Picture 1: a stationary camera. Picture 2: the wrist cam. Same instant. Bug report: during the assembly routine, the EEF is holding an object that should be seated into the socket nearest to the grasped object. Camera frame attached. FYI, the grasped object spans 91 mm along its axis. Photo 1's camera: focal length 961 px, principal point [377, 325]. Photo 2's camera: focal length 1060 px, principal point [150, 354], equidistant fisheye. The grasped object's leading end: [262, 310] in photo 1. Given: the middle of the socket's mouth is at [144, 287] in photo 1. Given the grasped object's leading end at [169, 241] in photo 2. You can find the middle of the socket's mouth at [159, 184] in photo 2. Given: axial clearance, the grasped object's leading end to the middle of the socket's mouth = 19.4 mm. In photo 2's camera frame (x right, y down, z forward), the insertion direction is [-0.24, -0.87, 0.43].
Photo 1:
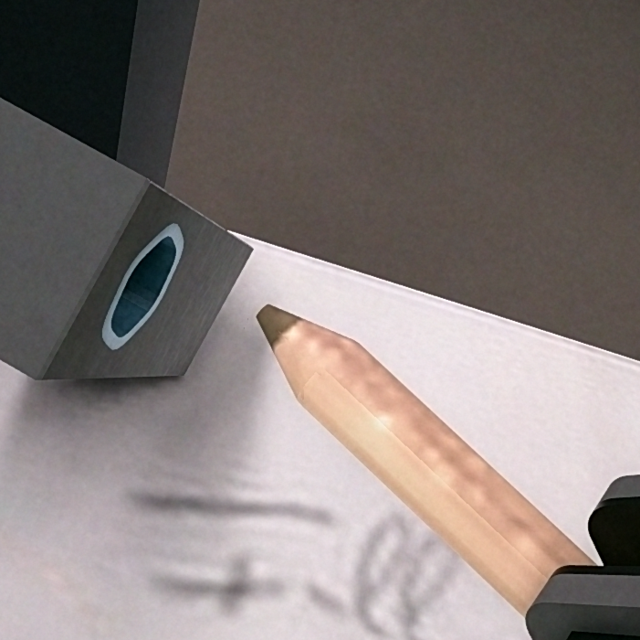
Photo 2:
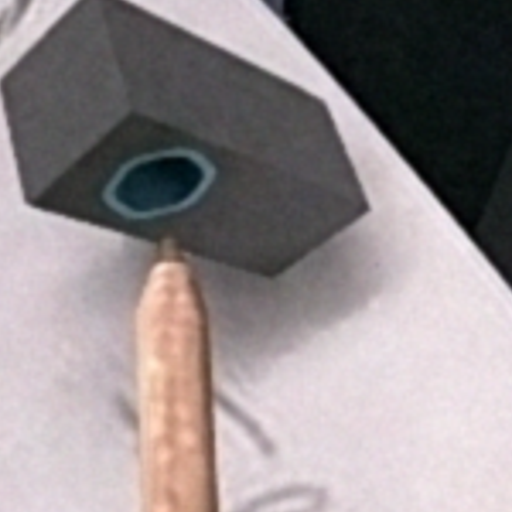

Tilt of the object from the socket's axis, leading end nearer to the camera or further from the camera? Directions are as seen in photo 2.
nearer

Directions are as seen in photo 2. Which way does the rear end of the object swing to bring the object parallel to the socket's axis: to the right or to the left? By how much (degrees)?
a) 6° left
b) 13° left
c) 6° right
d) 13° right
d

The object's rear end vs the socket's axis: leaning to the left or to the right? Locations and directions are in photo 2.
left

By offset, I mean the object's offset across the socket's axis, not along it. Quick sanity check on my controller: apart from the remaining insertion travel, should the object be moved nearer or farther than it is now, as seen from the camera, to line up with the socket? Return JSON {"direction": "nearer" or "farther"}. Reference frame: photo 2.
{"direction": "farther"}

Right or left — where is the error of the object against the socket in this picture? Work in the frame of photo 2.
Left

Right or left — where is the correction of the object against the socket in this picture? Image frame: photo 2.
Right

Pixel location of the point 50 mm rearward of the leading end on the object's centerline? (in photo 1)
[532, 564]

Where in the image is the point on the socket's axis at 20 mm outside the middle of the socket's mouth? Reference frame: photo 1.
[259, 351]

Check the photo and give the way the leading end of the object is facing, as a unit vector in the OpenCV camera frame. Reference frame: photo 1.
[-0.73, -0.67, 0.14]

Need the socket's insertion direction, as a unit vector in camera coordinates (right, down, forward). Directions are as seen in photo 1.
[-0.87, -0.48, 0.08]

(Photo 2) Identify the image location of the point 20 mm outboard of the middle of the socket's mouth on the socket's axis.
[186, 273]

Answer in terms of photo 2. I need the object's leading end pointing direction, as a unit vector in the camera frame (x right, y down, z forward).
[-0.03, -0.95, 0.32]

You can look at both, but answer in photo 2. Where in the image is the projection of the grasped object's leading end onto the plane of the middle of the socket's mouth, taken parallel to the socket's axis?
[142, 152]

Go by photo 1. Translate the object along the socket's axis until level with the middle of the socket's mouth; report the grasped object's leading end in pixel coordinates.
[143, 244]

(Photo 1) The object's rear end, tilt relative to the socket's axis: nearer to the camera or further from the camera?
nearer

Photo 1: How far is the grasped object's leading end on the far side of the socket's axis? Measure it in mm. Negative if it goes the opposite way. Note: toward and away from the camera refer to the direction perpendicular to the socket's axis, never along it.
-10.2

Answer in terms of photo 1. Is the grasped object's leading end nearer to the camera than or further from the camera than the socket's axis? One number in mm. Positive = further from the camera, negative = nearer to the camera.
-10.2
